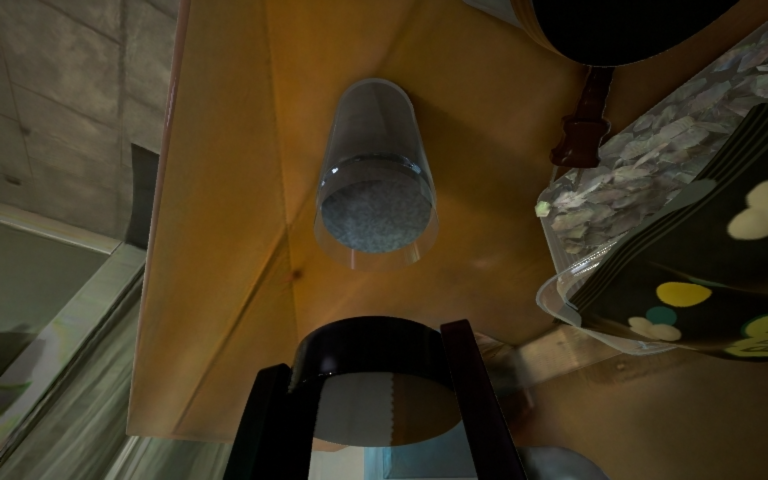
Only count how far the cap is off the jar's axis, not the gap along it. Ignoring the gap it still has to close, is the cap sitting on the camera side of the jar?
No

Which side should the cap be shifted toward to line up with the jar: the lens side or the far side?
the lens side

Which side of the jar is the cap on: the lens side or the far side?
the far side

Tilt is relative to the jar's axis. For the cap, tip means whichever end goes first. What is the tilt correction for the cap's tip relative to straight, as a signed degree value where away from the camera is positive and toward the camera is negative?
-7°

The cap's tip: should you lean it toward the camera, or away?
toward

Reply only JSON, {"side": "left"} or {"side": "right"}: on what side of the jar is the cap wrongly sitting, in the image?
{"side": "left"}
